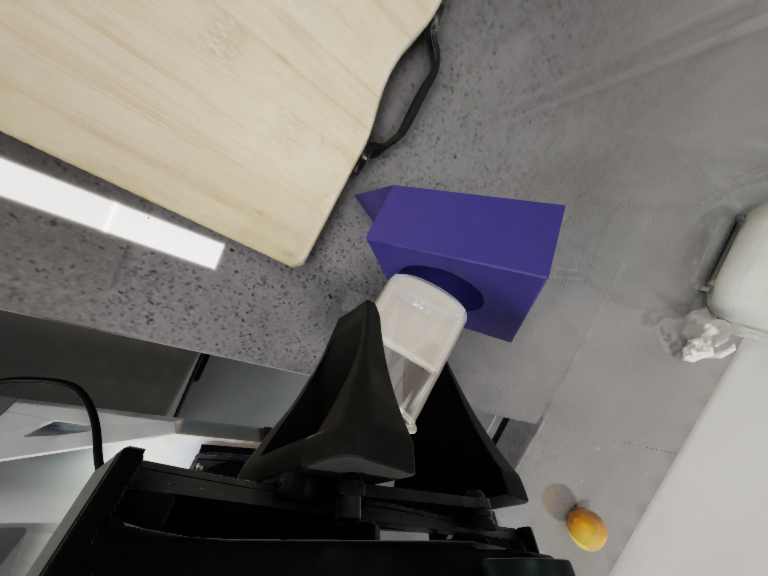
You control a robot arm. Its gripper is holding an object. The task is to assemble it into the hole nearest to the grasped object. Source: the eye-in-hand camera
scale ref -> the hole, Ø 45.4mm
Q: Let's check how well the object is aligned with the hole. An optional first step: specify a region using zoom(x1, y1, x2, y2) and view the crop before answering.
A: zoom(320, 220, 530, 430)
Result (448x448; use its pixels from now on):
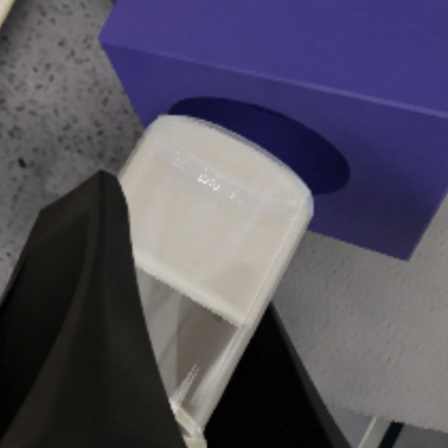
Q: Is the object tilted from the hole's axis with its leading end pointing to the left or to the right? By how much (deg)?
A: 7 degrees right
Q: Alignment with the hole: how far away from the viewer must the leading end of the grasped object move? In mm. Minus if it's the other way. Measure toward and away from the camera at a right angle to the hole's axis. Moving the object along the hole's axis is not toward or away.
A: -1
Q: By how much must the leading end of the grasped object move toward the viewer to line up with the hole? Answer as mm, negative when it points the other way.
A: 1
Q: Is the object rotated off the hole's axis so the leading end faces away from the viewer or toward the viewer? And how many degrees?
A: 7 degrees toward
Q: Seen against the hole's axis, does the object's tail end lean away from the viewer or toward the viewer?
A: Away
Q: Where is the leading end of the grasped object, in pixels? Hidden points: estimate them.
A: (235, 156)
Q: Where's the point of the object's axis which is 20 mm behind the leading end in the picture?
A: (195, 228)
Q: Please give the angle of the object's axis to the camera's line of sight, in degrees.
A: 75
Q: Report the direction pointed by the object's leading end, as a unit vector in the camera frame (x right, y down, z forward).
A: [0.50, -0.84, 0.19]
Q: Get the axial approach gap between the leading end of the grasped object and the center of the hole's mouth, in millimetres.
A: 3
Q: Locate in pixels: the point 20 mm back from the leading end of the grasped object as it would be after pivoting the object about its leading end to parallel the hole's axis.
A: (206, 231)
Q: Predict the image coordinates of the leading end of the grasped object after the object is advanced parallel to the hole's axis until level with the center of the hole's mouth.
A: (239, 146)
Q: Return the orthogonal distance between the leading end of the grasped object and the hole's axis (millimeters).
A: 3
